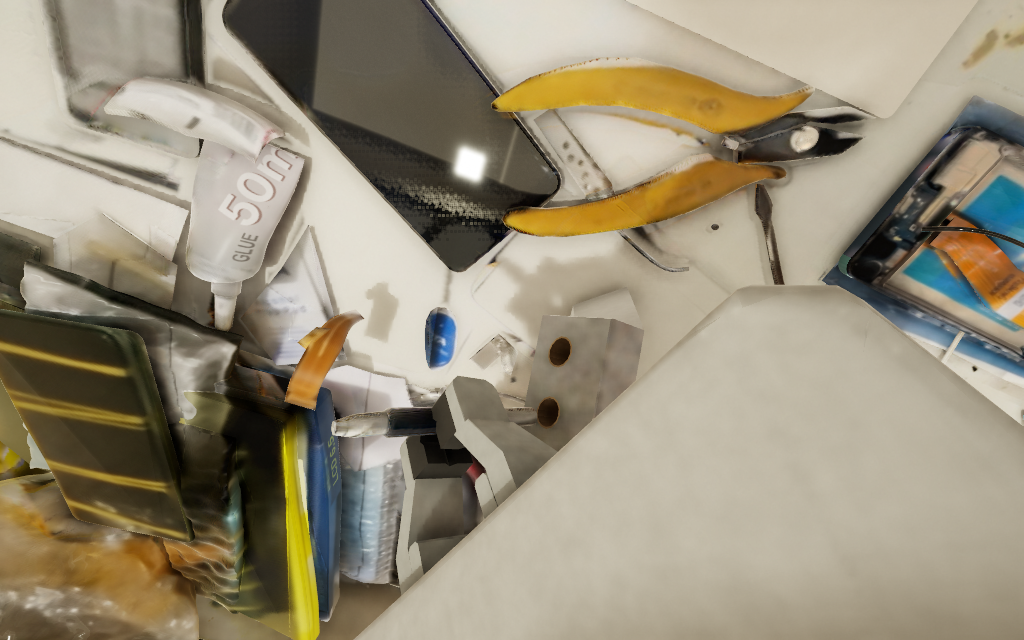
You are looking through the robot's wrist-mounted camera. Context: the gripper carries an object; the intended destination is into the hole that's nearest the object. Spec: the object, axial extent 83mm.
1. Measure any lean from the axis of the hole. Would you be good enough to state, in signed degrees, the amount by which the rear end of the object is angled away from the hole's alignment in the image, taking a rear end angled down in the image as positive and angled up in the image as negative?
+6°
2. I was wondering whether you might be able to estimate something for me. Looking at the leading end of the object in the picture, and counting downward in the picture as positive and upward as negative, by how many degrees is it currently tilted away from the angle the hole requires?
-6°
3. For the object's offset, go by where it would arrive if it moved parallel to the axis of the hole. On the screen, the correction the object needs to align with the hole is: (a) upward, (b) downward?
(a) upward
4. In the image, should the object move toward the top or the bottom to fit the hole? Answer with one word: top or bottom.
top
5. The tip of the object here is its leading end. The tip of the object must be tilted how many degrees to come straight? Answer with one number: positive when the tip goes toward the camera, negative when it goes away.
+5°
